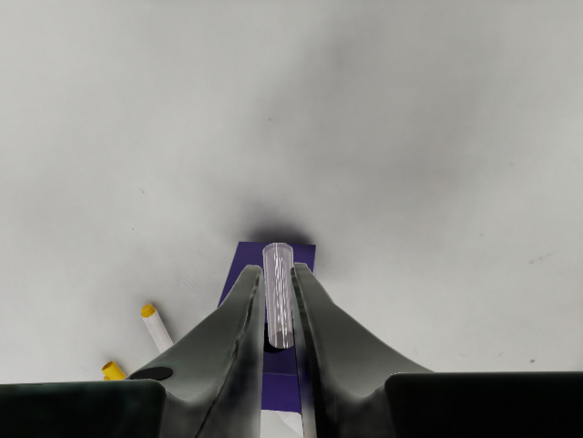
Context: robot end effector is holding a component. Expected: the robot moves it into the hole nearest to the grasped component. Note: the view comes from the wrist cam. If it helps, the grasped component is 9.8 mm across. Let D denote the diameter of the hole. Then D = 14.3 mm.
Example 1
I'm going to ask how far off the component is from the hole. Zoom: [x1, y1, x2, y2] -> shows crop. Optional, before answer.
[220, 240, 390, 410]
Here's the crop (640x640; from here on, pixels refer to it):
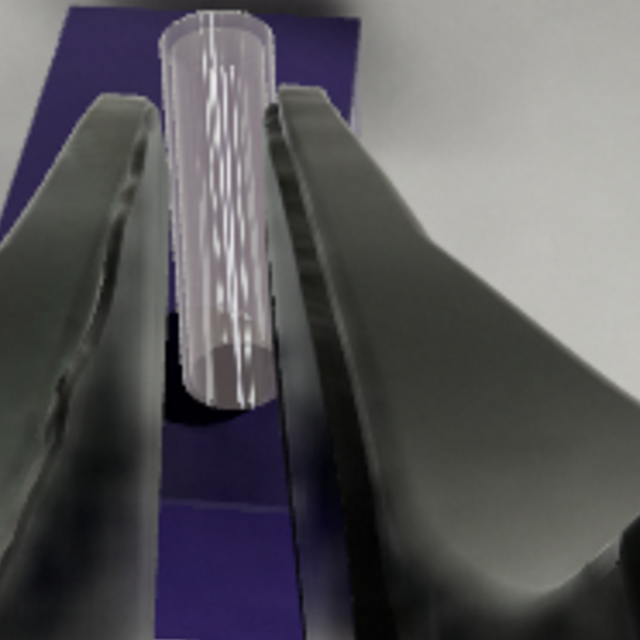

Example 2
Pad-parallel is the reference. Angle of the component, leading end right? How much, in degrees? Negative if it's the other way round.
1

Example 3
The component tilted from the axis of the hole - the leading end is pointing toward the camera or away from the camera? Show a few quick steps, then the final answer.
If it were straight, the component would be seen about 42° from end-on
It's seen about 50° from end-on
Its rear end leans 50 - 42 = 8° away from the camera, so its leading end points toward the camera
Final answer: Toward

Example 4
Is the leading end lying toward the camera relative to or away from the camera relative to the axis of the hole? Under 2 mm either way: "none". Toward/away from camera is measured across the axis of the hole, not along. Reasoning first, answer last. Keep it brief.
Leading end at (236, 372), hole at (200, 364)
Gap along the axis ≈ 1.9 mm
Pushed straight in, it lands at (237, 387)
Its miss has a component of 25.4 px toward the camera
Scale that way ≈ 8.4 px/mm
Offset = 25.4 / 8.4 = 3.0 mm
Final answer: Toward

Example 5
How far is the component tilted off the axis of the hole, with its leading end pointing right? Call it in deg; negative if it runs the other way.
1

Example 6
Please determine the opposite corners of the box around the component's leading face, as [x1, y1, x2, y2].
[183, 337, 291, 409]

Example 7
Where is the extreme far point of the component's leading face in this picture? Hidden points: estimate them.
(234, 338)

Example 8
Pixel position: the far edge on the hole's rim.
(197, 306)

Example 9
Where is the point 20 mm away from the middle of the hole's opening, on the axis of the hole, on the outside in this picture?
(190, 202)

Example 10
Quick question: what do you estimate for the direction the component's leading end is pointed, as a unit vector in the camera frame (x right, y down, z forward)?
[0.04, 0.90, 0.43]

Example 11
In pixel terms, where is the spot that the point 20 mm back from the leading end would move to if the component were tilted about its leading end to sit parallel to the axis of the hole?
(229, 208)
